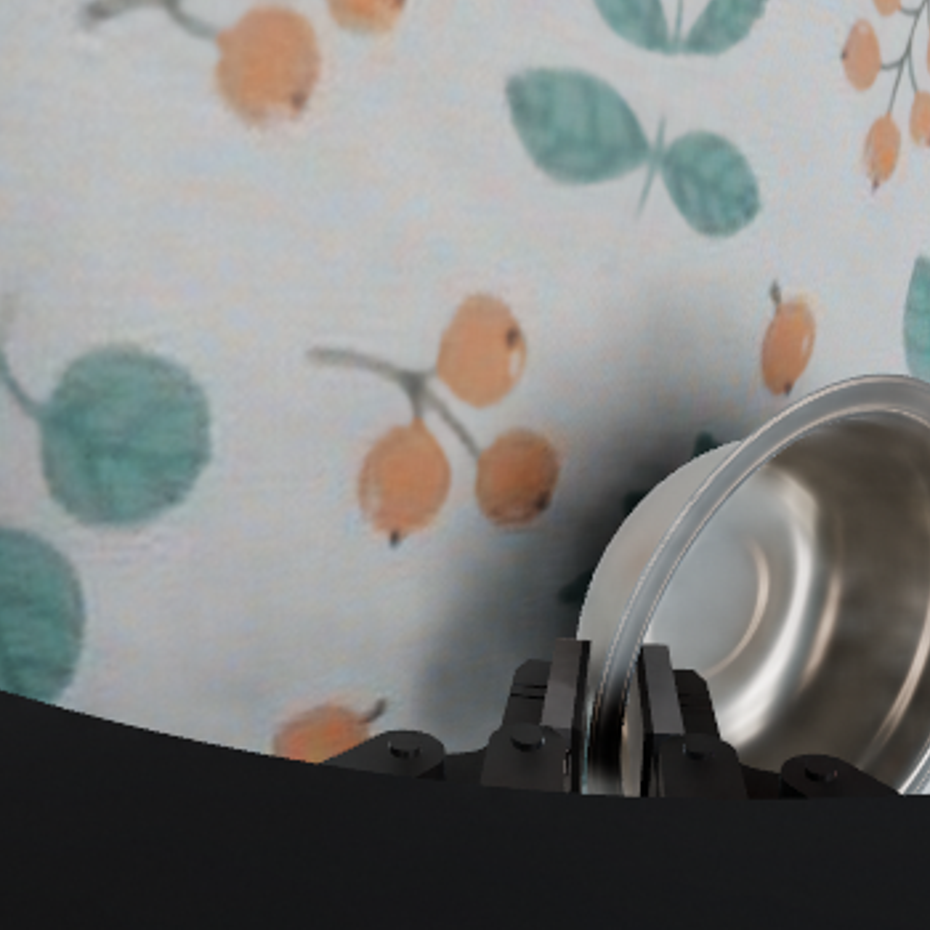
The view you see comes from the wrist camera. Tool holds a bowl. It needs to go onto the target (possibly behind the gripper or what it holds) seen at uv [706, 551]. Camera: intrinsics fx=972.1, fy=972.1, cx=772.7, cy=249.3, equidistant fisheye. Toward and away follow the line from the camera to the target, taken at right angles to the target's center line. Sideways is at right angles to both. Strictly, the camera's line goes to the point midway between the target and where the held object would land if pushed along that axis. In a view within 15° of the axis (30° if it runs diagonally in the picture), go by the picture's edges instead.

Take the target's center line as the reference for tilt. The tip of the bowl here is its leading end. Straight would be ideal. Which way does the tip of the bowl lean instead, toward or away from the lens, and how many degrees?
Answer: Away from the lens, 7°
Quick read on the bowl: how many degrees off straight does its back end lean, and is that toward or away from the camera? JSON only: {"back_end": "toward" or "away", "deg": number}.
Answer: {"back_end": "toward", "deg": 7}
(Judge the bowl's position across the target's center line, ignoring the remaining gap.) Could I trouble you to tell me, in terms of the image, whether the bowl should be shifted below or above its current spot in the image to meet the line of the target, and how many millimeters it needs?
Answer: Above, 12.7 mm
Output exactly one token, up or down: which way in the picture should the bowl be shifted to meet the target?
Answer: up
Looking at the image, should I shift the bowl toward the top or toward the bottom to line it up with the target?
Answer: Shift it toward the top of the image.
